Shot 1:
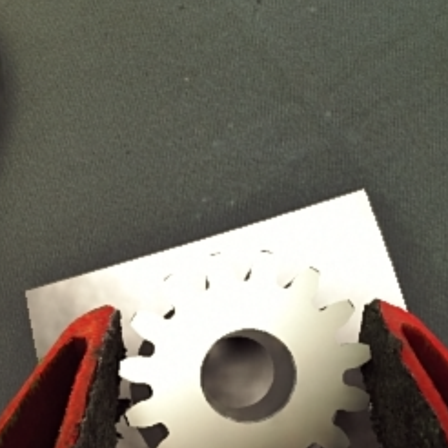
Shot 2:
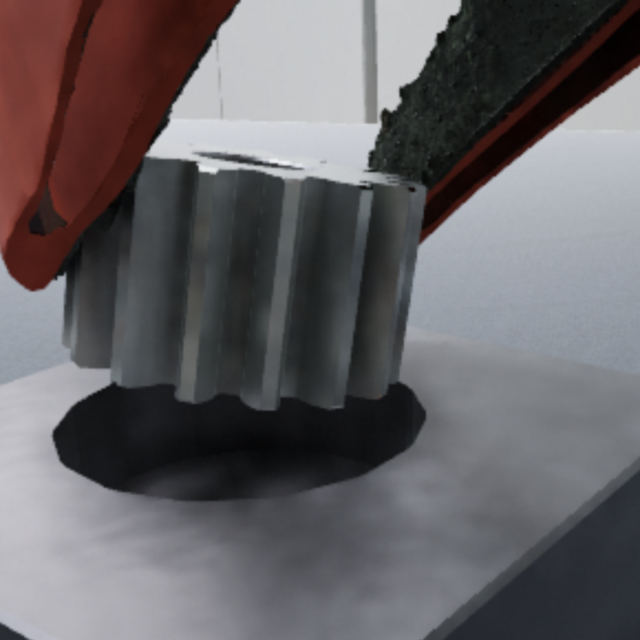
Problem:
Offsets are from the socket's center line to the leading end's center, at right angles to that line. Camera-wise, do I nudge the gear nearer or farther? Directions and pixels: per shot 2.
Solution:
nearer

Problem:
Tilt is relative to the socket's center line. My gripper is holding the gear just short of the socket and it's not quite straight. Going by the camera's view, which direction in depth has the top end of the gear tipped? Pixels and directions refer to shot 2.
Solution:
Away from the camera

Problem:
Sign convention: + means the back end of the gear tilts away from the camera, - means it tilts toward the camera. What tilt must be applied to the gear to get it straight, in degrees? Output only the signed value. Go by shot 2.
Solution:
-4.6

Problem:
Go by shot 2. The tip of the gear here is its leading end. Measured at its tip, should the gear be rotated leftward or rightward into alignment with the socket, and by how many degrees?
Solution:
Rightward, 9.7°

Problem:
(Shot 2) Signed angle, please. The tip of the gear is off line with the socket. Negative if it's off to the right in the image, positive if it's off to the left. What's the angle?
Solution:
9.7°

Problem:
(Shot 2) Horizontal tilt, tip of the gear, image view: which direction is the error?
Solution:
Left
